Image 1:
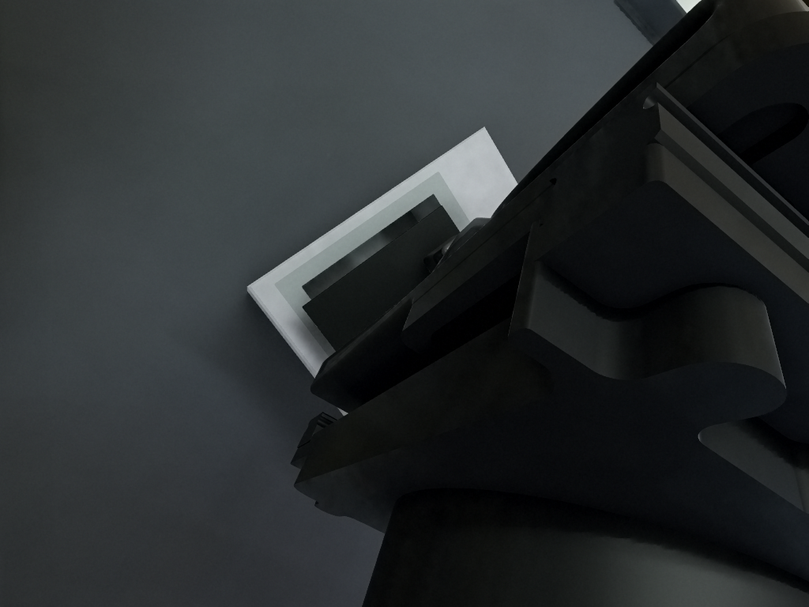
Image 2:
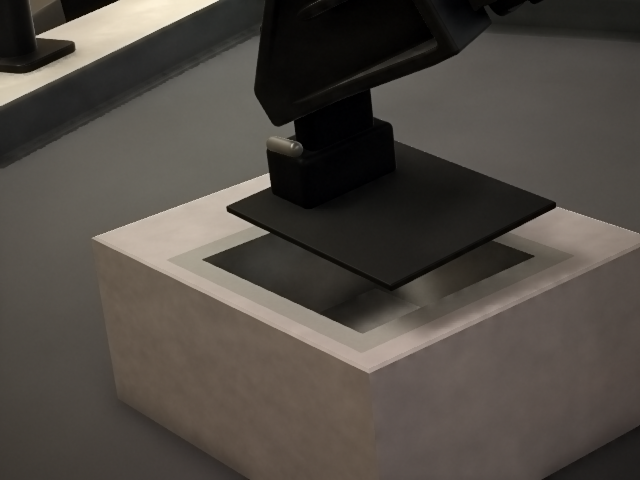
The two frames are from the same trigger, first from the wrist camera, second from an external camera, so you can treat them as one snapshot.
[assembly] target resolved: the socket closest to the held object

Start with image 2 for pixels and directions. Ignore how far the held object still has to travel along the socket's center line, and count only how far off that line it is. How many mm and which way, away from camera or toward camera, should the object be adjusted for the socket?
3 mm away from the camera.

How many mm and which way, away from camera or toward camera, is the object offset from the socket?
3 mm toward the camera.

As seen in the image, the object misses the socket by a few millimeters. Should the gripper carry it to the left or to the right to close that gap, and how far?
To the left, 8 mm

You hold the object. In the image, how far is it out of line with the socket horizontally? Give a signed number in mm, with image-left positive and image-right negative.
-8 mm

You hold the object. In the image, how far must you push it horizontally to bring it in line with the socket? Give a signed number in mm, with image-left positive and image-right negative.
+8 mm

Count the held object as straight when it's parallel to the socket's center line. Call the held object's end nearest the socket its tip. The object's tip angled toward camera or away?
away

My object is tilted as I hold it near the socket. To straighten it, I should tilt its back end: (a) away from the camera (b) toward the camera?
a
